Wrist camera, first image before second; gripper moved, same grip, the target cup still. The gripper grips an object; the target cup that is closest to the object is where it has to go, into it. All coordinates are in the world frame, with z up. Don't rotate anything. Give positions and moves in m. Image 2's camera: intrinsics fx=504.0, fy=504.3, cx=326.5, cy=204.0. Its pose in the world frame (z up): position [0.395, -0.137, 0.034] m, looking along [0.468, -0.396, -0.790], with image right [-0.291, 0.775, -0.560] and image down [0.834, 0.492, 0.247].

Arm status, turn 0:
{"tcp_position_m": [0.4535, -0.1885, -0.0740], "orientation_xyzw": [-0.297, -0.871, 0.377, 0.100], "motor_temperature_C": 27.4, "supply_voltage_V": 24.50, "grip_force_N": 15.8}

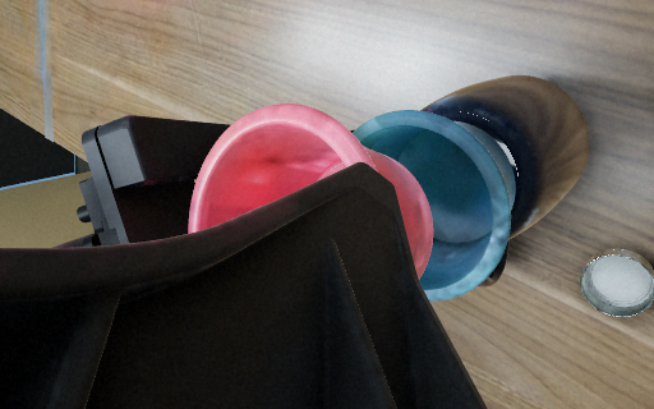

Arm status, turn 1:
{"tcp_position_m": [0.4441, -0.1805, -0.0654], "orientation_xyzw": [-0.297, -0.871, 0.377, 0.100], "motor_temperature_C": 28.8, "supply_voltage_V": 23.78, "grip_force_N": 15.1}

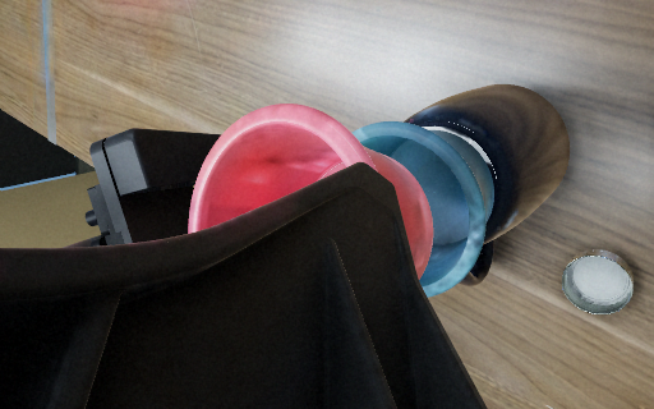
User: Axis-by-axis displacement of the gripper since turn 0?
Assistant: [-0.0094, 0.0080, 0.0086]

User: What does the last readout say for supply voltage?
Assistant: 23.78 V

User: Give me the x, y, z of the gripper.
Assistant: [0.4441, -0.1805, -0.0654]
